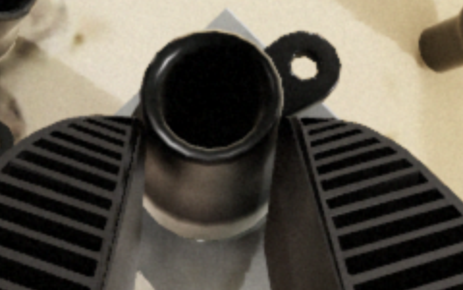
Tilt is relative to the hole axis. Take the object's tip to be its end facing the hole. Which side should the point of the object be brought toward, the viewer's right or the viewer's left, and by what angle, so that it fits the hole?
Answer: The viewer's right, 14°

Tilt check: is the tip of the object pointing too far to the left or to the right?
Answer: left

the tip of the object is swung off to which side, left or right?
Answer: left

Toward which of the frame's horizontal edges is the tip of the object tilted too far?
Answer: Toward the bottom edge

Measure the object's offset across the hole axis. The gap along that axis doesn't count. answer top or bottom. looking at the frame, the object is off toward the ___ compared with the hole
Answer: bottom

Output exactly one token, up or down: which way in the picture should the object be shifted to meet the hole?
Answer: up

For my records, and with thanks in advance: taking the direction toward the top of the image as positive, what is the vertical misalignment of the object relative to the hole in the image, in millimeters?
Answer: -1 mm
